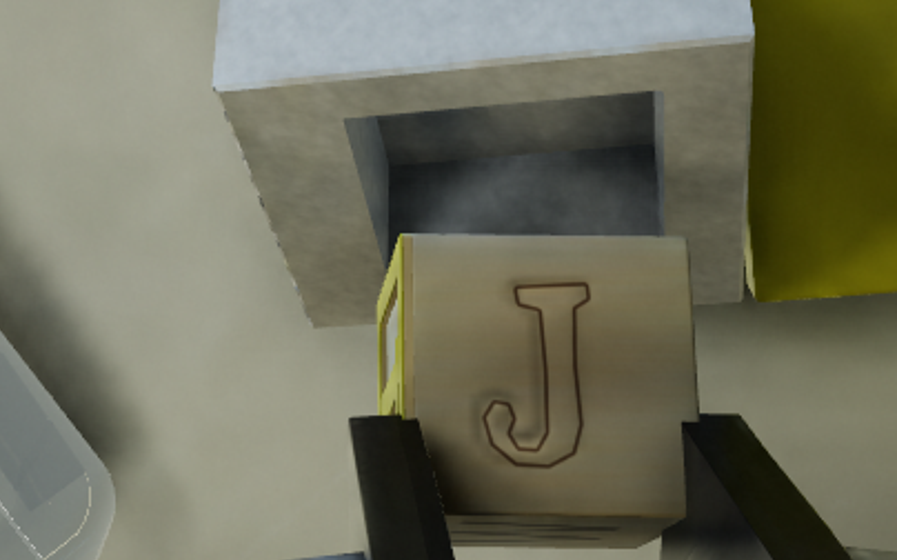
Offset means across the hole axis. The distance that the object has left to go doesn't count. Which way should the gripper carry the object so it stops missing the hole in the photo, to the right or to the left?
It should carry it to the left.

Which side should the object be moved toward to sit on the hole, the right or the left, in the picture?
left

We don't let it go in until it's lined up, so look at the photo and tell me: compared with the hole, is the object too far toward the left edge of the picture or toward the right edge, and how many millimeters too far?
Toward the right edge, 0.7 mm

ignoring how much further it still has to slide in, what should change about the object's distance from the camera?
make it farther

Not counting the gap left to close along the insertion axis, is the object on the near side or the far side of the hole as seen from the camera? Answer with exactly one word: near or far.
near

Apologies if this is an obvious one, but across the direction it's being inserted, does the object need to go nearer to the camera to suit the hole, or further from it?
further

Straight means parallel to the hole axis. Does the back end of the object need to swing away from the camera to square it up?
No

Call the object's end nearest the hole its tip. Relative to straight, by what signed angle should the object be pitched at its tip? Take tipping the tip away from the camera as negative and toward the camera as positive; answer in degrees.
-15°

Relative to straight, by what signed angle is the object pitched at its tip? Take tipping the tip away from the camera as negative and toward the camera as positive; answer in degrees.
+15°
